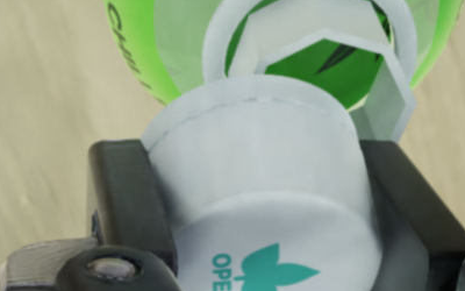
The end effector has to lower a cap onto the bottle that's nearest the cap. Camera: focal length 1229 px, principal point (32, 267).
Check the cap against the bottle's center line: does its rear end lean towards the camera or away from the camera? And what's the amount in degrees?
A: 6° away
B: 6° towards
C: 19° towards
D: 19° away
D
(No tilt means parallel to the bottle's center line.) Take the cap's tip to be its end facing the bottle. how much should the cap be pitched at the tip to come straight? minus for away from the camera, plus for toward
-19°
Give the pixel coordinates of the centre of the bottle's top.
(324, 111)
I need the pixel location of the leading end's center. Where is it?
(244, 156)
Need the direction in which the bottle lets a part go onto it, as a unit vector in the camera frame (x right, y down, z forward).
[0.07, -0.53, 0.84]
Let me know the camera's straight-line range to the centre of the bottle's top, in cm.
17.7 cm
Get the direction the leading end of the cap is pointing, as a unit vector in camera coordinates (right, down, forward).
[0.00, -0.78, 0.63]
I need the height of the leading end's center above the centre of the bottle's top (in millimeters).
9 mm
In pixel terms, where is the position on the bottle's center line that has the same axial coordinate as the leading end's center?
(333, 141)
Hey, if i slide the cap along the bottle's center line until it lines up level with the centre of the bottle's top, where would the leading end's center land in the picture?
(239, 126)
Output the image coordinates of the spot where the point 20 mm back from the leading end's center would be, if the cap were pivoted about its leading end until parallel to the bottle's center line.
(256, 232)
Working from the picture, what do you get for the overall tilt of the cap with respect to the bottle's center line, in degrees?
19°
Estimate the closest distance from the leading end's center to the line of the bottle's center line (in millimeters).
12 mm
